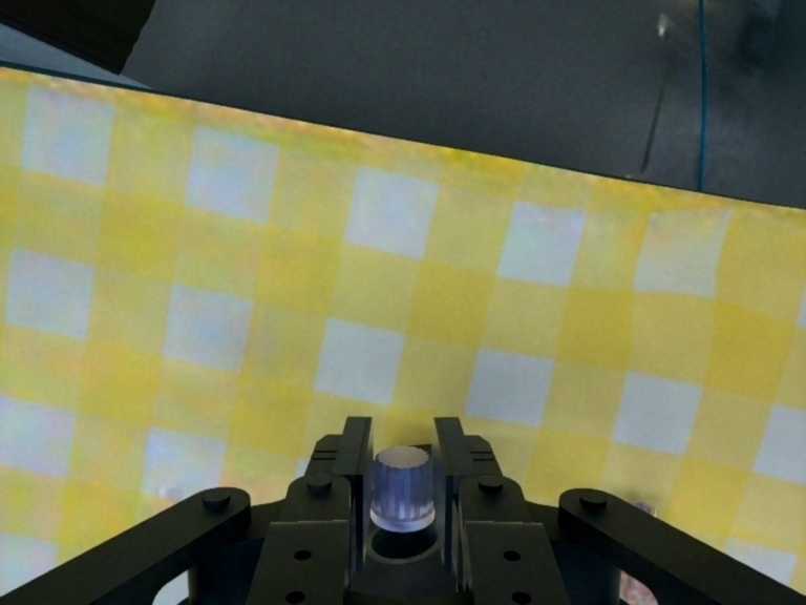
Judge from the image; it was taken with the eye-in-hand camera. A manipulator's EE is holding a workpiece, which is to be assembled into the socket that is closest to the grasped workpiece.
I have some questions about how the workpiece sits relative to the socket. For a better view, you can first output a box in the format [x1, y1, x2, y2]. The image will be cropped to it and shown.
[350, 435, 520, 605]
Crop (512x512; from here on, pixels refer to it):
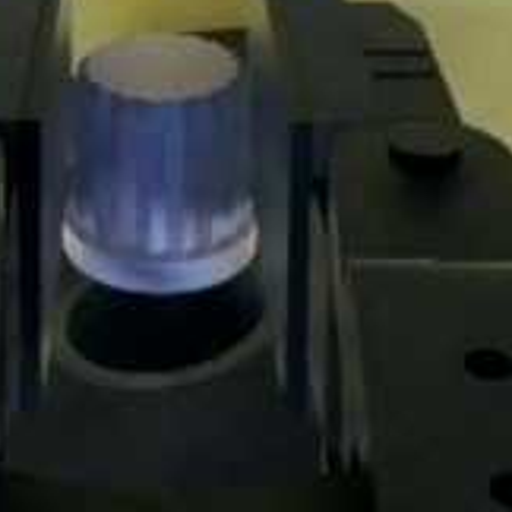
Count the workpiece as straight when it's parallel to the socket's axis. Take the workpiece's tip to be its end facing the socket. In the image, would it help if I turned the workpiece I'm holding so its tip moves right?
Yes
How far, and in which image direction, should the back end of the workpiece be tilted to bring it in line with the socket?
9° to the left
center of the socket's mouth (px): (165, 310)
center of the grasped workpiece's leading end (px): (160, 238)
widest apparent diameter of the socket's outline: 203 px
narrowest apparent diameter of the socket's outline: 115 px
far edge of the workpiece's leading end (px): (152, 189)
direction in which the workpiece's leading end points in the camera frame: [-0.01, 0.98, 0.18]
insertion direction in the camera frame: [0.15, 0.97, 0.18]
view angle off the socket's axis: 58°
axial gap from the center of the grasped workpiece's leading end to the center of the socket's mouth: 7 mm
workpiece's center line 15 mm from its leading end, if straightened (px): (134, 81)
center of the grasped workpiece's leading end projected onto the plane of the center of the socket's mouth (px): (171, 306)
